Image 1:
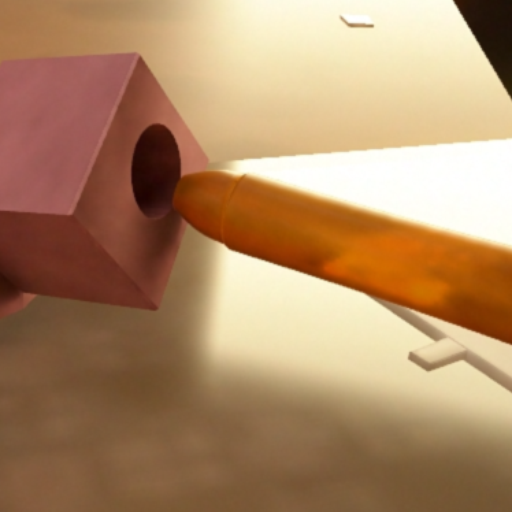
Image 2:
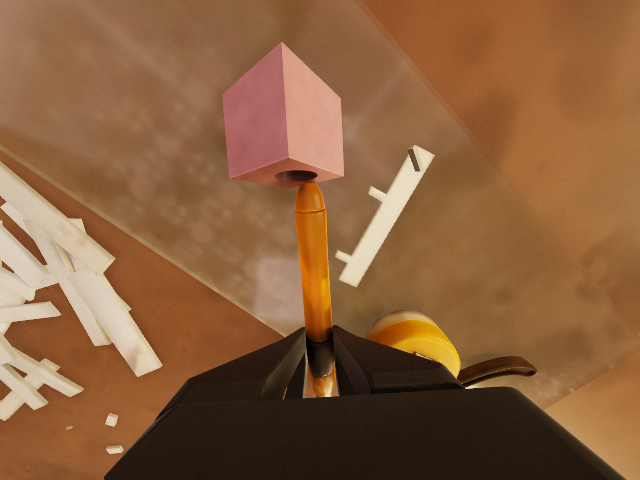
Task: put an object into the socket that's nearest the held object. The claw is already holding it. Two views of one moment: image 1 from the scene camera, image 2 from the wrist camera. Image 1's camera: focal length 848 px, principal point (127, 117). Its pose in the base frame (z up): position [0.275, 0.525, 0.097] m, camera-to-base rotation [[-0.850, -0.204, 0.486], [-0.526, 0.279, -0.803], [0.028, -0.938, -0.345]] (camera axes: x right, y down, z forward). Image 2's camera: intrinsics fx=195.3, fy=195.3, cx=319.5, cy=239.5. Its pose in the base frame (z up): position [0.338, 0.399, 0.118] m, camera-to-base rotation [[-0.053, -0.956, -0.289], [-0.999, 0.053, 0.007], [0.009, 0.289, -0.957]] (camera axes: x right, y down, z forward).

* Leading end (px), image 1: (181, 192)
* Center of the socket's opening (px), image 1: (157, 171)
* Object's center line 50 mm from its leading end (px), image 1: (476, 283)
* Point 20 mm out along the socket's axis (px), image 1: (264, 174)
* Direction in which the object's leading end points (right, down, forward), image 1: [-0.85, -0.23, 0.47]
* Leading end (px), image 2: (308, 182)
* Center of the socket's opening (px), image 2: (296, 176)
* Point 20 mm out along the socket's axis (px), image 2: (299, 228)
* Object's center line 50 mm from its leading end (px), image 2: (315, 287)
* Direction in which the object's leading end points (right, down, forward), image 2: [-0.06, -0.95, -0.32]
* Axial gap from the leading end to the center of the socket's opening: 1.5 mm
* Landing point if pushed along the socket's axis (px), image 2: (308, 179)
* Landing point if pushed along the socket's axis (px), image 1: (173, 191)
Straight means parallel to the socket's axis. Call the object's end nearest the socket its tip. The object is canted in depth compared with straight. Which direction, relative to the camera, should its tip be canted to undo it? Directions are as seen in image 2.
Away from the camera
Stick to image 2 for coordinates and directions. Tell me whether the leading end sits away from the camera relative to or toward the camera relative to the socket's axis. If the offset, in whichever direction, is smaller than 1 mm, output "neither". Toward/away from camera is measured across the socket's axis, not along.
Away
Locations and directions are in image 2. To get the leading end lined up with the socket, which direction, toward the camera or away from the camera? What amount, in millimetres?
Toward, 5.0 mm
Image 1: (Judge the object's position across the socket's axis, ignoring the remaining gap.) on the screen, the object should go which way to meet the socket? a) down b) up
b
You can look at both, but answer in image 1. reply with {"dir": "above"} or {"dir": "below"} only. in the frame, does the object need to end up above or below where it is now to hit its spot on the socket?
{"dir": "above"}
